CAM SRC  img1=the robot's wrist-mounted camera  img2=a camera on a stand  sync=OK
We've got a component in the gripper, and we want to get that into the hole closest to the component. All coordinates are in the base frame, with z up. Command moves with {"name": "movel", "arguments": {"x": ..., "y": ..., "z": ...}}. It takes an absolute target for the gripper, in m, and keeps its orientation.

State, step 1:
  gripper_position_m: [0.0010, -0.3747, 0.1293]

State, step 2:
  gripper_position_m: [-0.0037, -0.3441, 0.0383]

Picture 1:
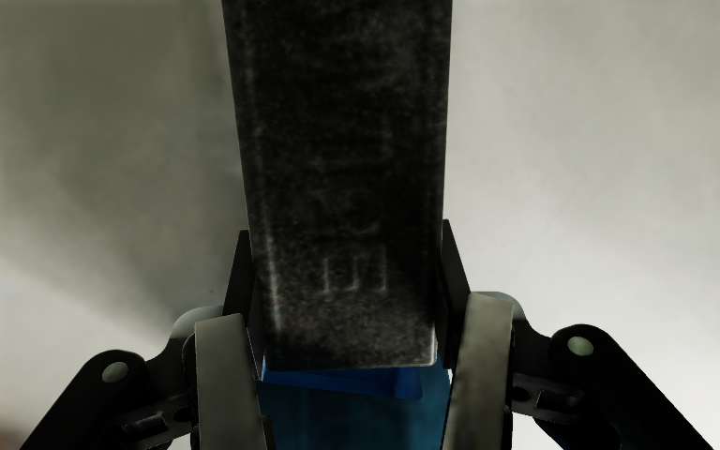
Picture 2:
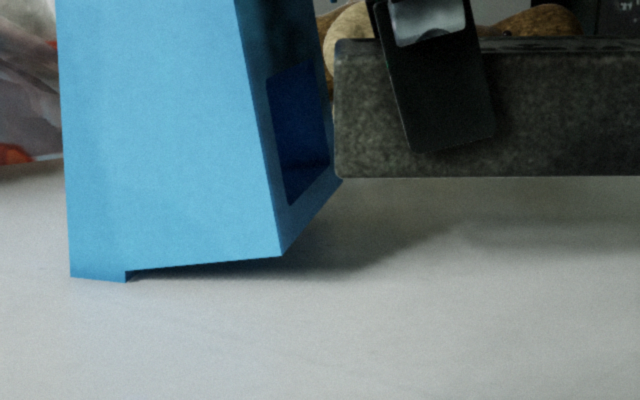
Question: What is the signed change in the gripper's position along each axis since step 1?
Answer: [-0.0047, 0.0306, -0.0910]
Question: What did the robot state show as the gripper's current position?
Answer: [-0.0037, -0.3441, 0.0383]
